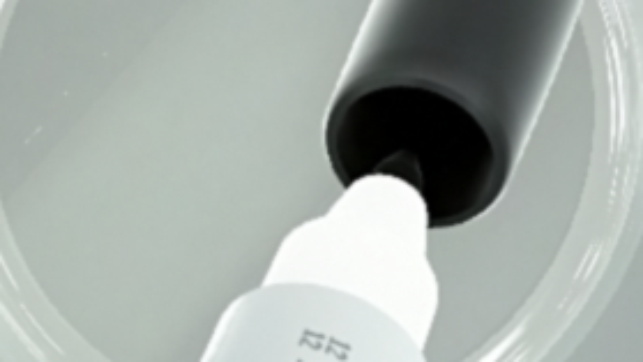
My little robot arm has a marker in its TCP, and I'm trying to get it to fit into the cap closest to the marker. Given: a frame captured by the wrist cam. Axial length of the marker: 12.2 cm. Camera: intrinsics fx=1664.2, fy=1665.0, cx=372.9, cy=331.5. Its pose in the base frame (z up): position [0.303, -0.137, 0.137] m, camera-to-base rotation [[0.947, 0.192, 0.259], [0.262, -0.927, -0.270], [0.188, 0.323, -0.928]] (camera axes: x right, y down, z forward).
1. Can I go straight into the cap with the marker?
Yes. It's lined up and straight, so guide it straight in.
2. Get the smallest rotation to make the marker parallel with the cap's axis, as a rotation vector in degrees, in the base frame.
[-1, -1, -1]
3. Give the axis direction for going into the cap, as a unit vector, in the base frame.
[0.31, 0.50, -0.81]
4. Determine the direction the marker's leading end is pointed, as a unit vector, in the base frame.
[0.29, 0.51, -0.81]
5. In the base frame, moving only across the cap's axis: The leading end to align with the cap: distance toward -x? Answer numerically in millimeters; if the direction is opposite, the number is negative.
-0.5
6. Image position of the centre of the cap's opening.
[414, 154]
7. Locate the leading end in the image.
[407, 156]
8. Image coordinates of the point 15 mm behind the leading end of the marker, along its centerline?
[357, 280]
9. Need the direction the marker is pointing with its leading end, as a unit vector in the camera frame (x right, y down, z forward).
[0.26, -0.68, 0.69]
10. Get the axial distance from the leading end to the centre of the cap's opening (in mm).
2.8
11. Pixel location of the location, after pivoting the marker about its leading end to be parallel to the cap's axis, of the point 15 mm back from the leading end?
[355, 276]
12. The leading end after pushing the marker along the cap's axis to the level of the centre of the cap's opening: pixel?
[415, 136]
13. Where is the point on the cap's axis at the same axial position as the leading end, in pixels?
[406, 174]
